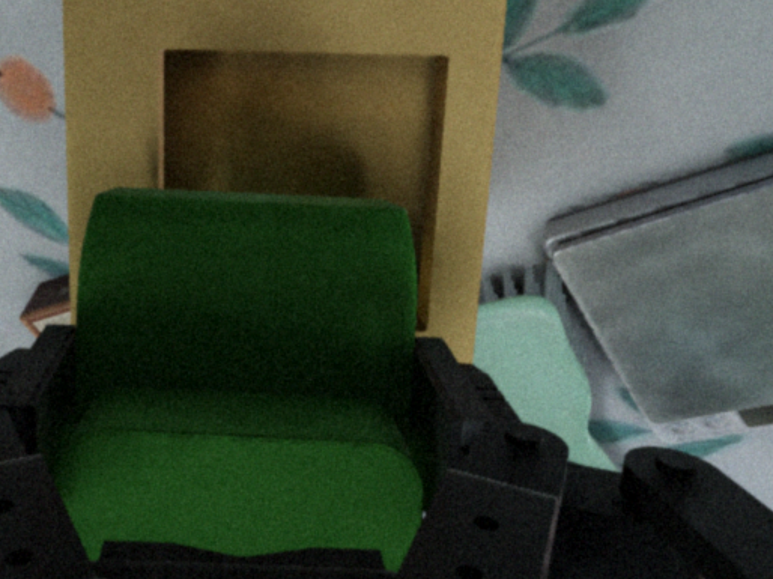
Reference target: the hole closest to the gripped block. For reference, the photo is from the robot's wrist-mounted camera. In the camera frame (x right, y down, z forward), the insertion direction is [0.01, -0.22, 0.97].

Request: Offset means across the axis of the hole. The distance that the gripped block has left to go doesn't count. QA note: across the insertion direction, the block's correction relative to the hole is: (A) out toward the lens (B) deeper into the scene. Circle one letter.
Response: A

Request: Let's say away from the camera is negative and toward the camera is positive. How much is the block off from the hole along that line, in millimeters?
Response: -27 mm

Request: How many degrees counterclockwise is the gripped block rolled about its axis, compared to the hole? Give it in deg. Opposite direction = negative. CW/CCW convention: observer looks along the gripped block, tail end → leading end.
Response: -1

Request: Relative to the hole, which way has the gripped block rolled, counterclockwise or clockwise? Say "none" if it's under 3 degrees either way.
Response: none

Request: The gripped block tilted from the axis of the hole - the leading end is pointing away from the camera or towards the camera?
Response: Away

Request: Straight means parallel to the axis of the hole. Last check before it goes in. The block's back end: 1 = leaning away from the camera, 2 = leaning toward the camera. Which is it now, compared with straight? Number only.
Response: 2

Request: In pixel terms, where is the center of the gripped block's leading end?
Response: (244, 328)

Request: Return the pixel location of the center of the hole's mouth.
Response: (298, 195)

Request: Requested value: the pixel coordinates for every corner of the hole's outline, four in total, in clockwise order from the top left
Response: (158, 48), (449, 55), (427, 331), (158, 325)

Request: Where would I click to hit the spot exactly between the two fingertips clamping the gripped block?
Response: (242, 380)

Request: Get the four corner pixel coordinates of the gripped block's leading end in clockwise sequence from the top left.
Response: (114, 186), (386, 199), (369, 465), (105, 452)

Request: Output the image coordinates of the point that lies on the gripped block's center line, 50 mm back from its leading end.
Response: (242, 397)

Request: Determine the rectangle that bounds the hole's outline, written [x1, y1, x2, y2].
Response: [158, 48, 449, 331]

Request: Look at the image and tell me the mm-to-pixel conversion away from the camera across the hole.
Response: 4.1

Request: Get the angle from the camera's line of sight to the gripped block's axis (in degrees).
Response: 13 degrees

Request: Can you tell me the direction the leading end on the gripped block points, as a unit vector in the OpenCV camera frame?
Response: [0.01, -0.09, 1.00]

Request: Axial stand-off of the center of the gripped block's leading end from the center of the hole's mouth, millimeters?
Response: Hard to tell when looking along the axis: roughly 0 to 16 mm. A look from the side would settle it.

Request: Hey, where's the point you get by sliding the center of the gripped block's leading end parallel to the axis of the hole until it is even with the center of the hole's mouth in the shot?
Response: (244, 311)

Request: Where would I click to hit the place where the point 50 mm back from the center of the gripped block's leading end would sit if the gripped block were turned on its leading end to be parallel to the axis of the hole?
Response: (242, 434)
